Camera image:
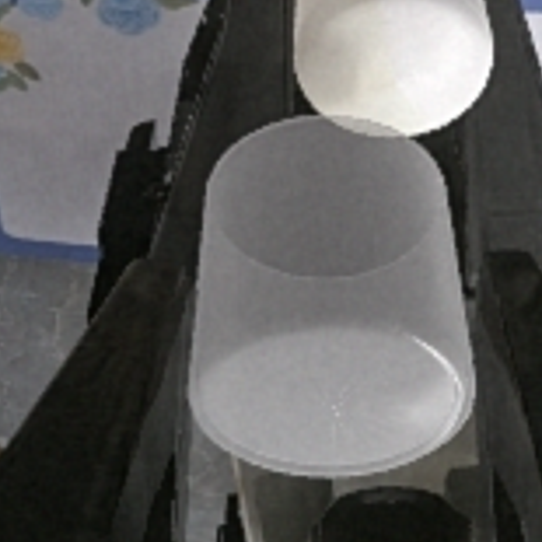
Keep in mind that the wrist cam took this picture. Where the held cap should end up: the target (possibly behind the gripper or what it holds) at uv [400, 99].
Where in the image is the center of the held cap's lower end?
[326, 203]
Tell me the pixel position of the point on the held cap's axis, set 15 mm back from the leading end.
[329, 306]
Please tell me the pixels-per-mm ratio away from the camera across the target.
5.6
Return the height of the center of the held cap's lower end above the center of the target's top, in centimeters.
1.38 cm
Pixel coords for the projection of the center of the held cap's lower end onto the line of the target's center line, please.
[407, 193]
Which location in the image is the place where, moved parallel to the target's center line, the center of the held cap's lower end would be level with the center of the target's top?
[325, 109]
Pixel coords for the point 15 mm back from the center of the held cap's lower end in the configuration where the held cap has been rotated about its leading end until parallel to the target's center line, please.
[327, 322]
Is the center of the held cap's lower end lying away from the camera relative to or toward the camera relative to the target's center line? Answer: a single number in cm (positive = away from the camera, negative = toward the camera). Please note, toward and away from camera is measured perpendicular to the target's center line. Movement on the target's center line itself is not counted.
0.13
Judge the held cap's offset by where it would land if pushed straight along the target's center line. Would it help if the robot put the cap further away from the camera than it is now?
No
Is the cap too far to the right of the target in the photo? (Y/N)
N
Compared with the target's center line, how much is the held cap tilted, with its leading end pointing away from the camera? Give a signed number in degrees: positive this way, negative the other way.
10
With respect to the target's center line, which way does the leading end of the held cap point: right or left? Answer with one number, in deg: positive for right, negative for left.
-1
